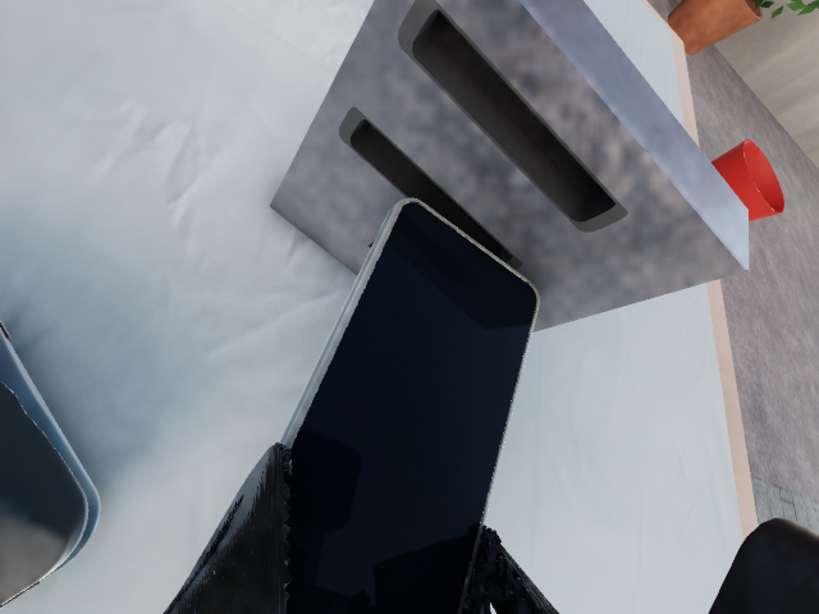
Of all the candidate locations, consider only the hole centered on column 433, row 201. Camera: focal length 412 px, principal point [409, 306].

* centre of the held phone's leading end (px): [473, 246]
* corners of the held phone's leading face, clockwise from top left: [402, 203], [414, 193], [538, 285], [522, 290]
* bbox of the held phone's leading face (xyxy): [402, 193, 538, 290]
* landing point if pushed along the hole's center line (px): [478, 237]

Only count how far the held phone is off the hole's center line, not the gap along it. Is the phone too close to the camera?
No.

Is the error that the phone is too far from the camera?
Yes

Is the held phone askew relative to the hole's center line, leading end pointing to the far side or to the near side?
near side

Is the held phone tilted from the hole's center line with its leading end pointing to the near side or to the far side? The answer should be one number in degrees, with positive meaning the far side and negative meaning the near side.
-7

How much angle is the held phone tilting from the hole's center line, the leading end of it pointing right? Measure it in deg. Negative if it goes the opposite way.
-6

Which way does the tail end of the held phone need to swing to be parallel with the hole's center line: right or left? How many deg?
left, 6°

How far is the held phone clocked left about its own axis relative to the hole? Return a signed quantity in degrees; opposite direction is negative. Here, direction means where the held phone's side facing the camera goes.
-1
